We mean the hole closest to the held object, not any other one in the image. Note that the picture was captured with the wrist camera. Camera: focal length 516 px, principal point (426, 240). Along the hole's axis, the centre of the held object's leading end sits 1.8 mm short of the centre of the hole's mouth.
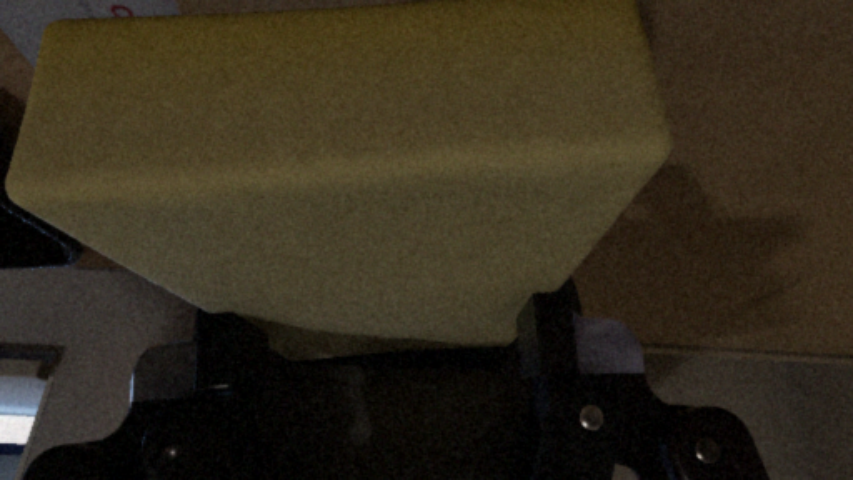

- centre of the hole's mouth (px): (388, 321)
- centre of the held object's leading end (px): (397, 316)
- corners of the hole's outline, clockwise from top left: (281, 275), (502, 282), (505, 370), (266, 362)
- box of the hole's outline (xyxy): [266, 275, 505, 370]
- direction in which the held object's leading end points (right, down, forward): [0.01, 0.36, 0.93]
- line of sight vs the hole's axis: 18 degrees
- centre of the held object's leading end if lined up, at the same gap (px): (388, 319)
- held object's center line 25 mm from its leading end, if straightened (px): (391, 287)
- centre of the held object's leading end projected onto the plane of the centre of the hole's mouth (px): (397, 318)
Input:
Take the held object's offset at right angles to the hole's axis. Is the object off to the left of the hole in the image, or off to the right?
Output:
It's off to the right.
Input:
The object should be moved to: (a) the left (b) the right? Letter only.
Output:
a
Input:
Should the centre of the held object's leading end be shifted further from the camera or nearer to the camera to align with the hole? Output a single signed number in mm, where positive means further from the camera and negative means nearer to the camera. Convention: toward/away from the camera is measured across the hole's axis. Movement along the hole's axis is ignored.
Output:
0
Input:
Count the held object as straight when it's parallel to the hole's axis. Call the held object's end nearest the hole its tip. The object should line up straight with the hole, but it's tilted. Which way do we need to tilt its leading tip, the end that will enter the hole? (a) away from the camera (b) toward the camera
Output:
b
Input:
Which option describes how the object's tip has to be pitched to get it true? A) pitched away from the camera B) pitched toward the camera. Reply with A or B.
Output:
B
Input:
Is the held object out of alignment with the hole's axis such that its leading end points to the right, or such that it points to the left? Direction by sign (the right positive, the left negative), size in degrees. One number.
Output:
1
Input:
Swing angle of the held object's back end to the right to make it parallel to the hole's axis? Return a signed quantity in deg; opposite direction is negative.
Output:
1
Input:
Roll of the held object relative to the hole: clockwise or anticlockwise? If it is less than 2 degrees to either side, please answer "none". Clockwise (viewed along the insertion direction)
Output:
anticlockwise
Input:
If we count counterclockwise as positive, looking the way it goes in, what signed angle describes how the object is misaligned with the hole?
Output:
6°
